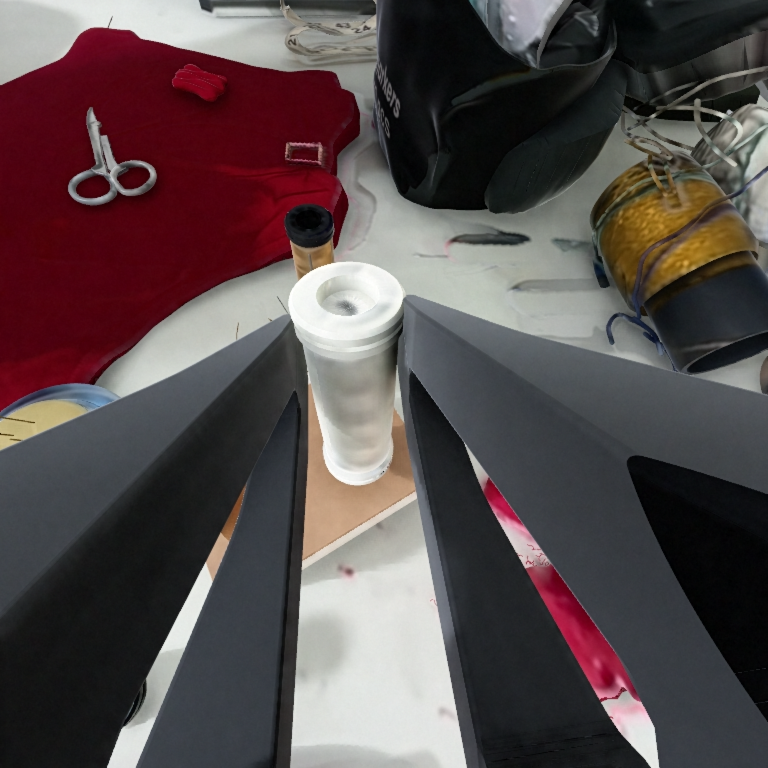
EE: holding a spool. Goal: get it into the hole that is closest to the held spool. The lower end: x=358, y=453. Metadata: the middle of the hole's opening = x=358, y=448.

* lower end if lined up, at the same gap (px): x=358, y=436
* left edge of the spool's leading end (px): x=324, y=453

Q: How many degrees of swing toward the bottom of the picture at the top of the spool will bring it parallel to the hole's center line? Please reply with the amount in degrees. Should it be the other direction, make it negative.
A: 12

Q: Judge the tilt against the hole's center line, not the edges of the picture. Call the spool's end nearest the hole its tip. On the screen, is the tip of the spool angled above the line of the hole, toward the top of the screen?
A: No
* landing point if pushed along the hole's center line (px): x=358, y=464
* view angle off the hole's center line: 15°
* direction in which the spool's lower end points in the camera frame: [-0.02, 0.61, 0.79]
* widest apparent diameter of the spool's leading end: 68 px
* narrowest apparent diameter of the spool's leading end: 61 px
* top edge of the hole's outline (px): x=359, y=415

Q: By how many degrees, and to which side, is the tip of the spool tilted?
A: 2° to the right

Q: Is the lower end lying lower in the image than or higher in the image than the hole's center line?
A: lower

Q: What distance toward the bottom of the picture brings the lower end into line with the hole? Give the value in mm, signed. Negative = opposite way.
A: -5.1
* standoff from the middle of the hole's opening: 13.0 mm
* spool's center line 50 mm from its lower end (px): x=349, y=325
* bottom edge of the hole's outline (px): x=356, y=484
